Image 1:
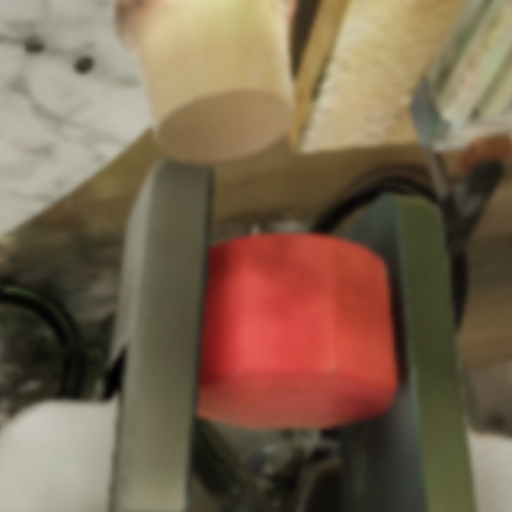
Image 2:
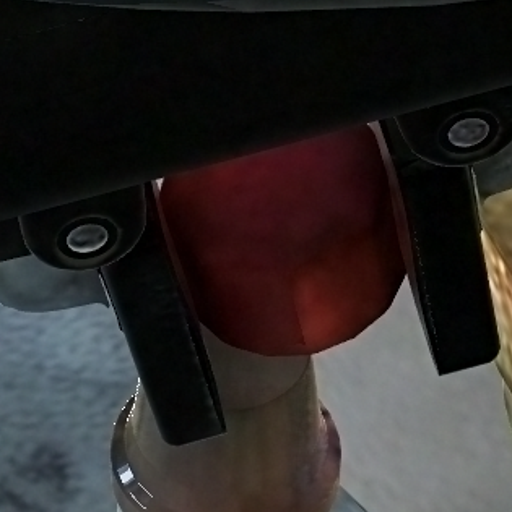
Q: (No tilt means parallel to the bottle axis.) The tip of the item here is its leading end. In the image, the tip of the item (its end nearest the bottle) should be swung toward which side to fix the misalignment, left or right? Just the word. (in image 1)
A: left
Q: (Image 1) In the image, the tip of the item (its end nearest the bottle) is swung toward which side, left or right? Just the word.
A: right
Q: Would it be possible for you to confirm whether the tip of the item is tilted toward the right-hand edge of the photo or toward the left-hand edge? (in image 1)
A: It is tilted toward the right-hand edge.
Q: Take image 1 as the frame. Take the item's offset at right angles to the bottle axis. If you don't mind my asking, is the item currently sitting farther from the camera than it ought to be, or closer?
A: farther
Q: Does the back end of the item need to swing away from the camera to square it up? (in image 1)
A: Yes
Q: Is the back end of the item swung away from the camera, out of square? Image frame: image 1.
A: No
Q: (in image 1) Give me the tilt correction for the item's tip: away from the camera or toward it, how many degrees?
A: Toward the camera, 3°
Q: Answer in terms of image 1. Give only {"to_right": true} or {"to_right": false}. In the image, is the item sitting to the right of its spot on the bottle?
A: {"to_right": true}
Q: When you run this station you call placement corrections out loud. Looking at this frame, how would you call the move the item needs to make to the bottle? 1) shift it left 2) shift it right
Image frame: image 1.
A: 1
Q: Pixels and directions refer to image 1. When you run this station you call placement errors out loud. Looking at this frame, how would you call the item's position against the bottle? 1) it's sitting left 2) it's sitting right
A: 2
